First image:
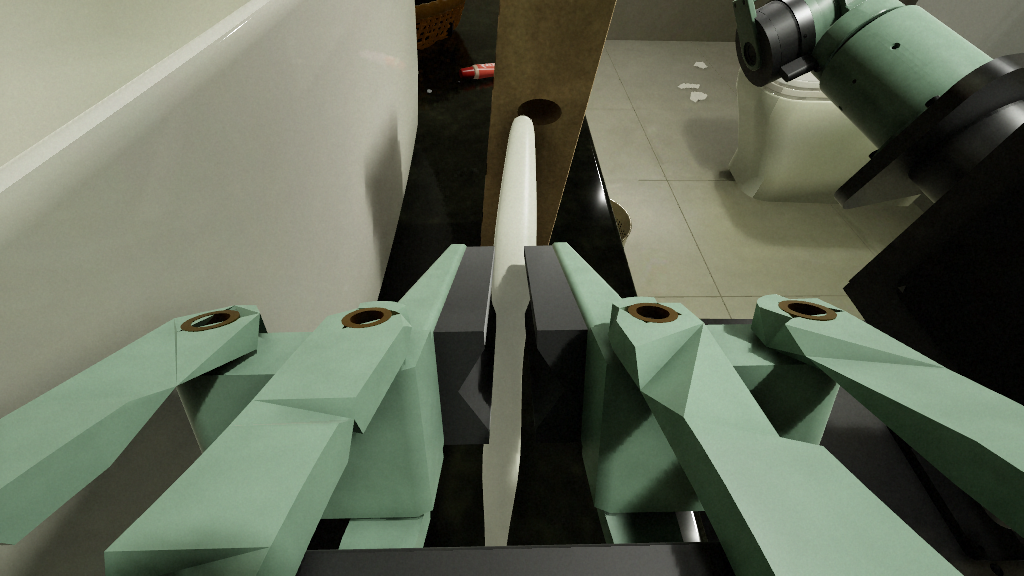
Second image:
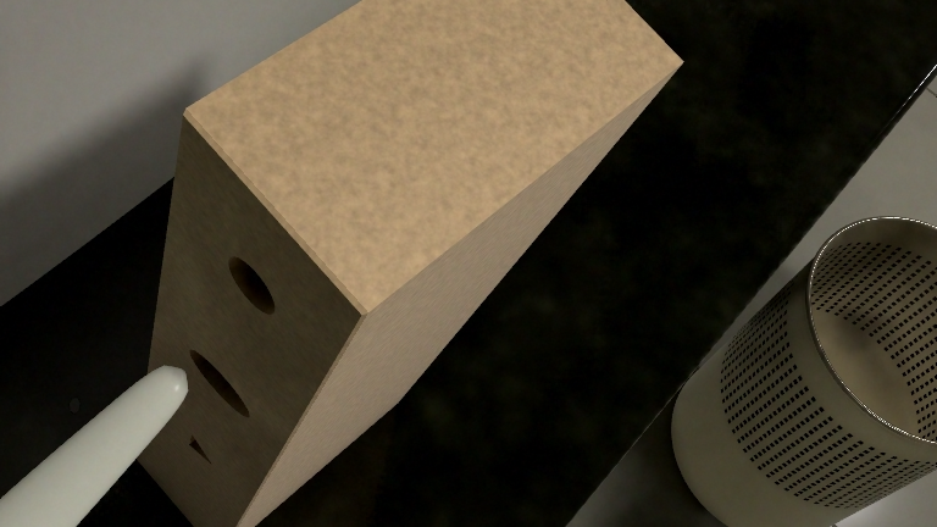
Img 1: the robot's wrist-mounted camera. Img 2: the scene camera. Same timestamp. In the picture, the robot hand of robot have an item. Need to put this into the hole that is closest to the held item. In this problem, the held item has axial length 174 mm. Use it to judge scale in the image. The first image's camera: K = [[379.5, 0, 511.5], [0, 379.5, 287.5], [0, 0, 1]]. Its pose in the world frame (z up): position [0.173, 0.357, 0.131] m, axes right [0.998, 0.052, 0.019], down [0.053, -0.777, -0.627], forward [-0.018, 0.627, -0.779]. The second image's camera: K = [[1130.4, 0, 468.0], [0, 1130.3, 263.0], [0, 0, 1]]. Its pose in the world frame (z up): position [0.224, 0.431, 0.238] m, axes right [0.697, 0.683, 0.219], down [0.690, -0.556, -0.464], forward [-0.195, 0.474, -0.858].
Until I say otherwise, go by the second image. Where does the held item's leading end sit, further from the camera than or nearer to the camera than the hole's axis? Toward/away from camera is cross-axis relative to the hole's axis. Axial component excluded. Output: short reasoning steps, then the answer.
The second image: leading end at [183, 370], hole at [219, 383]
The first image: leading end at [523, 115], hole at [539, 112]
Let g be the gap along the axis, d the offset away from the second image's camera, and s the offset downward in the second image
s ≈ -4.9 mm
In the second image it looks 3.1 mm out along the axis: 0.97 g + 0.26 d = 3.1
In the first image it looks 0.9 mm out along the axis: 0.44 g + 0.84 d + 0.31 s = 0.9
Solving: g = 2.8 mm, d = 1.4 mm
Answer: Further

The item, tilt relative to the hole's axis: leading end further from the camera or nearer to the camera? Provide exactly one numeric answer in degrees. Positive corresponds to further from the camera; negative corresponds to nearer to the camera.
-27

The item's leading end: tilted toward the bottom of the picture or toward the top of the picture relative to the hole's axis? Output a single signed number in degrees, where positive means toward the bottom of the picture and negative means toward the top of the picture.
-7
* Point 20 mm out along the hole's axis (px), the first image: [538, 146]
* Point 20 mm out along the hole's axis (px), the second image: [111, 466]
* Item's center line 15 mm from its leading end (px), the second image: [113, 439]
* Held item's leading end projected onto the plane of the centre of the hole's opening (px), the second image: [197, 360]
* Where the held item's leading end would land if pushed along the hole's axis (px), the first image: [523, 111]
